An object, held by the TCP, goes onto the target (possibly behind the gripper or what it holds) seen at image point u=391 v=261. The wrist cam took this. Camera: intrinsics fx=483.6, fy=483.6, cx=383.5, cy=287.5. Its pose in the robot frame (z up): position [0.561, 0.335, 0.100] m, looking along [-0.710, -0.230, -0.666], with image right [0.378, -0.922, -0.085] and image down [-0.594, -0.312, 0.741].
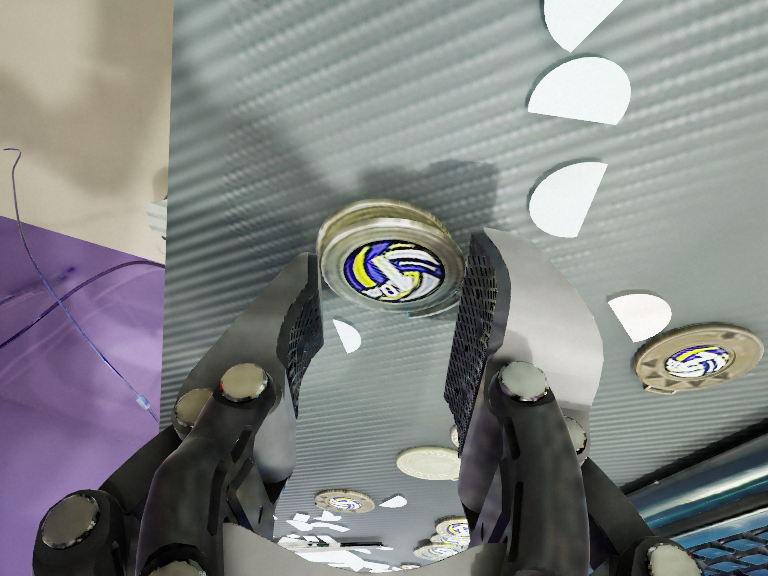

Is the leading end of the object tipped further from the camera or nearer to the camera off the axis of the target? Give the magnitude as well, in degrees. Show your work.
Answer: Leading end at [397, 271]
10 mm back along its center line: [395, 301]
If it were straight, that would be at [394, 299]
The difference has a component of 2.6 px further from the camera
At about 2.47 px/mm, that's 2.6 / 2.47 = 1.1 mm
Its rear end leans asin(1.1 / 10) = 6° that way, so its leading end points nearer to the camera
Answer: nearer, 6°
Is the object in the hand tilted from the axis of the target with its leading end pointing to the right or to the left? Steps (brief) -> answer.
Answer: Leading end at [397, 271]
10 mm back along its center line: [395, 301]
If it were straight, that would be at [394, 299]
The difference has a component of 1.1 px to the right
At about 3.81 px/mm, that's 1.1 / 3.81 = 0.3 mm
Its rear end leans asin(0.3 / 10) = 2° that way, so its leading end points to the left
Answer: left
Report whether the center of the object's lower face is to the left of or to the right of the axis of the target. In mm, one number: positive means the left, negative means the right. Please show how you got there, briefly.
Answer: Leading end at [397, 271], target at [391, 261]
Gap along the axis ≈ 5.4 mm
Pushed straight on, it lands at [398, 258]
Its miss has a component of 6.7 px to the right
Scale that way ≈ 3.52 px/mm
Offset = 6.7 / 3.52 = 1.9 mm
Answer: -1.9
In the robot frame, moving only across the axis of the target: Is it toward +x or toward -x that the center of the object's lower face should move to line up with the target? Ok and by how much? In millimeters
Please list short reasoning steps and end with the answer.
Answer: Move to the right ≈ -1.9 mm, along [0.33, -0.94, 0.00]
Move further from the camera ≈ 1.4 mm, along [-0.94, -0.33, 0.00]
x: -1.9 × 0.33 + 1.4 × -0.94 = -1.9 mm
Answer: -x, 1.9 mm
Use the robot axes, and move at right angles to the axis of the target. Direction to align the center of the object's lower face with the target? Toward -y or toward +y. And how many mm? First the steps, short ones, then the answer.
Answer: Move to the right ≈ -1.9 mm, along [0.33, -0.94, 0.00]
Move further from the camera ≈ 1.4 mm, along [-0.94, -0.33, 0.00]
y: -1.9 × -0.94 + 1.4 × -0.33 = 1.3 mm
Answer: +y, 1.3 mm
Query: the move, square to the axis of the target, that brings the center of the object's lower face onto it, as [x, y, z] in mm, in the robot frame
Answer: [-2.0, 1.3, 0.0]
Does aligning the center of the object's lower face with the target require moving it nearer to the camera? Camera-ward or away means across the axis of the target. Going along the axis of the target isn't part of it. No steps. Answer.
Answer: no
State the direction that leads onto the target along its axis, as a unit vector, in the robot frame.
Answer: [0.00, 0.00, -1.00]
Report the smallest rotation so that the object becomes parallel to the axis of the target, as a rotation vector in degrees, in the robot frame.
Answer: [-3, 5, 0]
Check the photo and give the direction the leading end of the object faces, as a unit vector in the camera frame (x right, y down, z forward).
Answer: [0.06, -0.81, 0.58]
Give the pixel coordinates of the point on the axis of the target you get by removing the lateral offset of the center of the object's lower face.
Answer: [389, 274]
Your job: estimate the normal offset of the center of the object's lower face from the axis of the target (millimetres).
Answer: 2.4 mm
